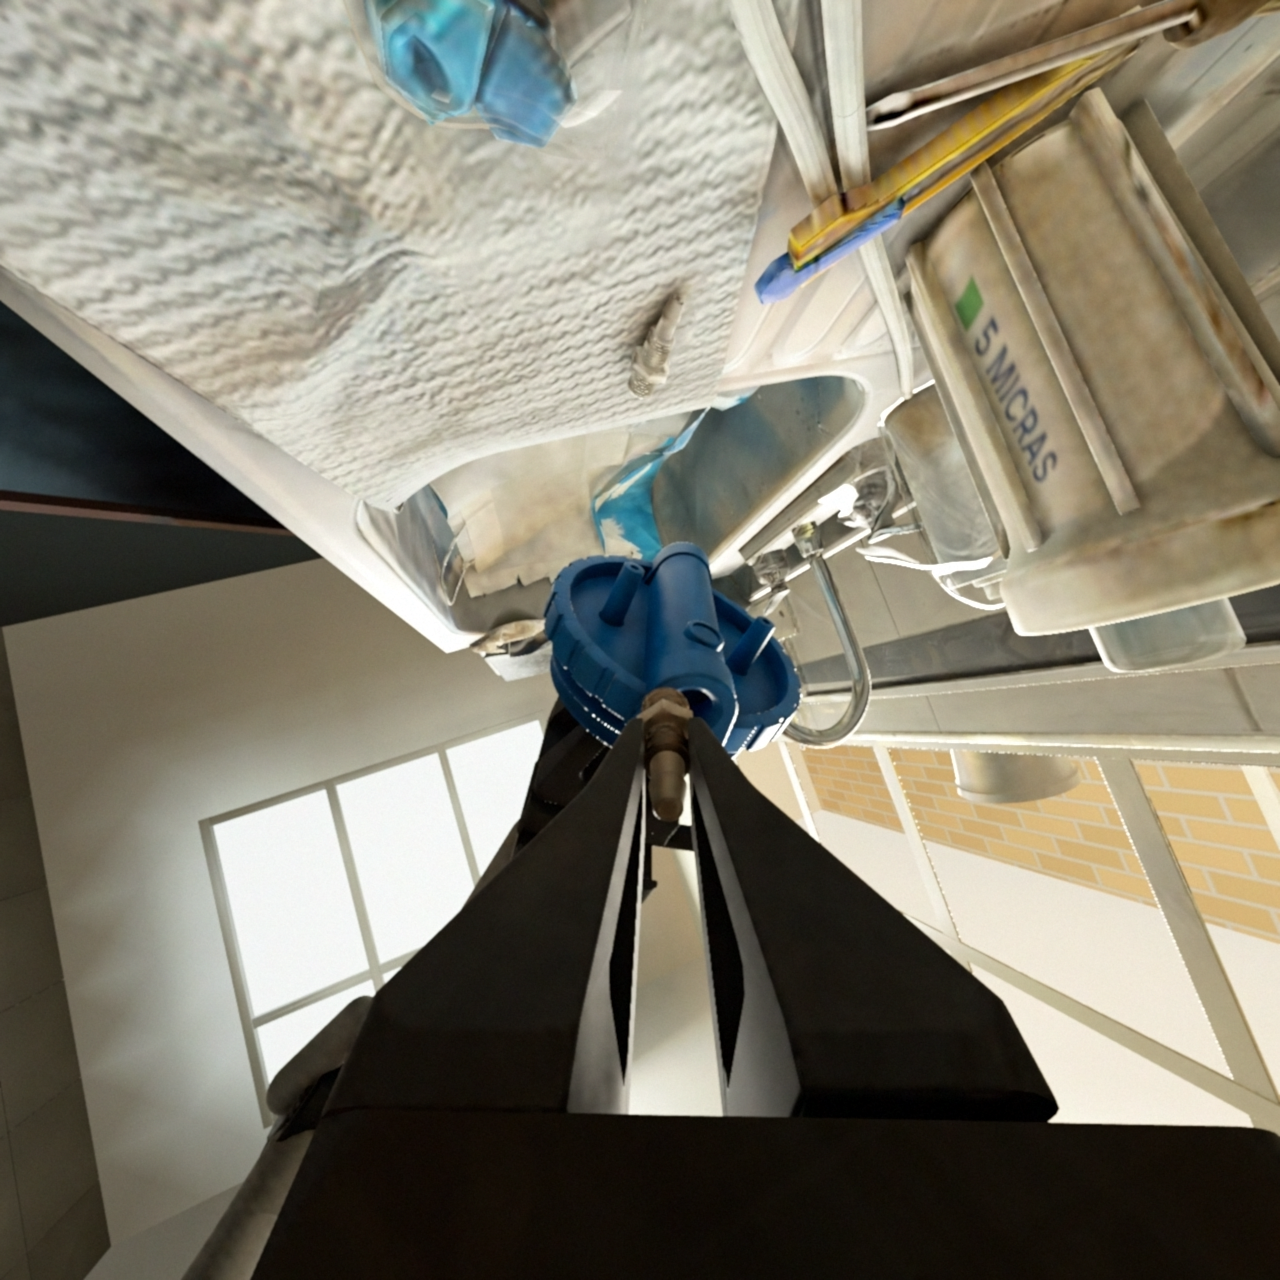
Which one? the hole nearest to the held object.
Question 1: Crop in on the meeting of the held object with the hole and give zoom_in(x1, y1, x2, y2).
zoom_in(530, 470, 890, 830)
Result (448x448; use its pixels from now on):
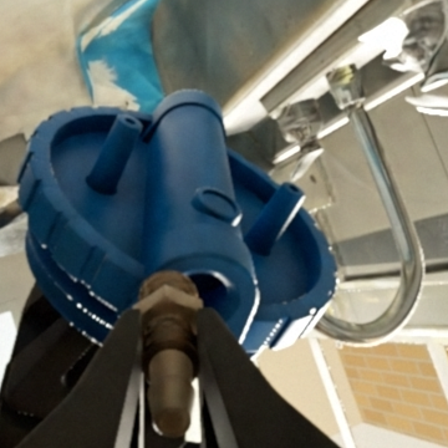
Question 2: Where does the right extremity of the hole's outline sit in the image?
(236, 298)
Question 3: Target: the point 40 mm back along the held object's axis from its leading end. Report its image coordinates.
(172, 405)
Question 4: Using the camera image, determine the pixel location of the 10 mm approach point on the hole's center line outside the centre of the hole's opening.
(202, 328)
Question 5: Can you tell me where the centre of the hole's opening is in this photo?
(200, 299)
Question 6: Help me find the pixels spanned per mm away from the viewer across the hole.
3.1
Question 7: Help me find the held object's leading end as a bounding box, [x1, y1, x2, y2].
[138, 269, 197, 322]
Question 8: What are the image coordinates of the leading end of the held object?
(168, 296)
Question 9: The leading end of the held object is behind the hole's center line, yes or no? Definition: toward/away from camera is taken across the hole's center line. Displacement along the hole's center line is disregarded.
No
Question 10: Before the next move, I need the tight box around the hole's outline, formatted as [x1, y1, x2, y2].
[165, 272, 236, 326]
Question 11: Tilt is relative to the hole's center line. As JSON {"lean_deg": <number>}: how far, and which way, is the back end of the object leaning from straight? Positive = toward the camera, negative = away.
{"lean_deg": 13.9}
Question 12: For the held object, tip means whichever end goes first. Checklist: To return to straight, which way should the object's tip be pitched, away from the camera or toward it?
The tip should be pitched 13.9° toward the camera.
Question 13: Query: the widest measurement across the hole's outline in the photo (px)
70 px
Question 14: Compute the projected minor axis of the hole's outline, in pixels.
53 px
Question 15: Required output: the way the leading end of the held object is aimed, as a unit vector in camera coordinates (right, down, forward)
[0.03, -0.31, 0.95]
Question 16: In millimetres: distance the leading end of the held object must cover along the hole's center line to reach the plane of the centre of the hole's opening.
8 mm
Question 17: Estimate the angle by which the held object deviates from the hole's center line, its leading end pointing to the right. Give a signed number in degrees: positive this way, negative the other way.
-1.5
